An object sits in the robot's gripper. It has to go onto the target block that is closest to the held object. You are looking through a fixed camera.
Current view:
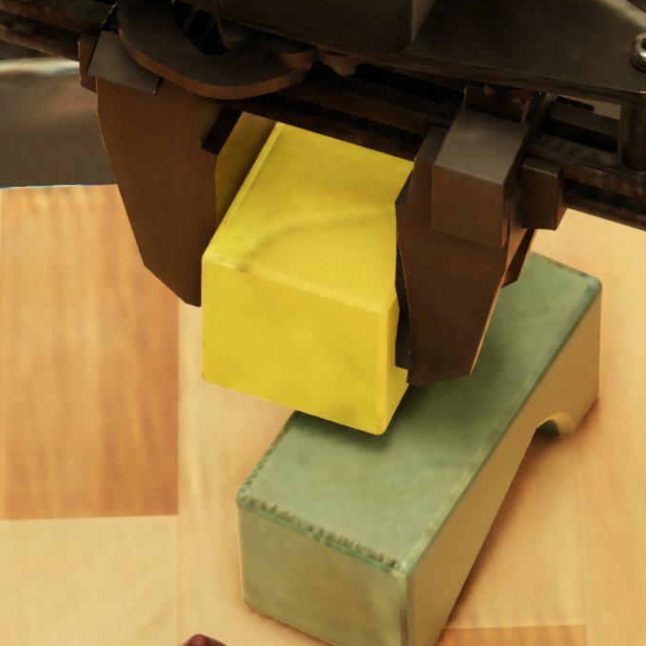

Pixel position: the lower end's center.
(328,340)
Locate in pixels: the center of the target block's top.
(421,384)
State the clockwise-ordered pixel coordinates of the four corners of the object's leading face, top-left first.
(274,243), (455,298), (383,439), (198,382)
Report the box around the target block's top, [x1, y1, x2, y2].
[230, 204, 606, 574]
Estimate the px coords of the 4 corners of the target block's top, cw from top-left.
(433,204), (606,276), (408,574), (230,495)
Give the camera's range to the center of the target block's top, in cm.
73.1 cm
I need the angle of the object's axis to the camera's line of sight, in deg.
40°
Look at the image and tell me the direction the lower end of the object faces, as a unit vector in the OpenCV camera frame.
[-0.03, 0.65, 0.76]
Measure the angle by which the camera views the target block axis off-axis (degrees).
37°
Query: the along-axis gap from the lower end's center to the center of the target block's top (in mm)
4.8 mm
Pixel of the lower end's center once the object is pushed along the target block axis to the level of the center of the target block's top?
(328,359)
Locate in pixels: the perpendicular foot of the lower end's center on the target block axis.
(421,364)
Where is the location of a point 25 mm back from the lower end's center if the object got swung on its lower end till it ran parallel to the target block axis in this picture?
(323,234)
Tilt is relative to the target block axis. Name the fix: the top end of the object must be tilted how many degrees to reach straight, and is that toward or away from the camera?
3 degrees toward the camera
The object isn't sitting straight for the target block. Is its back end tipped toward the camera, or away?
Away
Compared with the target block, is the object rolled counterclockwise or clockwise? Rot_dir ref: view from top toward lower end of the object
Counterclockwise
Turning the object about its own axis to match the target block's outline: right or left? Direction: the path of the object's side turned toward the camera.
Left
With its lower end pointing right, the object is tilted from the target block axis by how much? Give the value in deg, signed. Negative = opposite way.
-1
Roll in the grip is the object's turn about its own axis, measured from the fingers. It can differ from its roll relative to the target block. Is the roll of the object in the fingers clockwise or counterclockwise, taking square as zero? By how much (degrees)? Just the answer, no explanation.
0°
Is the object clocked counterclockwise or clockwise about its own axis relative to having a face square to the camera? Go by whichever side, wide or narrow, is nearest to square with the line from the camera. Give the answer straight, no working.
Clockwise
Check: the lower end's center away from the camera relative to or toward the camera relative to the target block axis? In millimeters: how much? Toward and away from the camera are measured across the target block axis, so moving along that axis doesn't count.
Away, 5.0 mm
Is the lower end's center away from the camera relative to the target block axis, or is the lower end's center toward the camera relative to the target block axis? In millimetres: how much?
Away, 5.0 mm
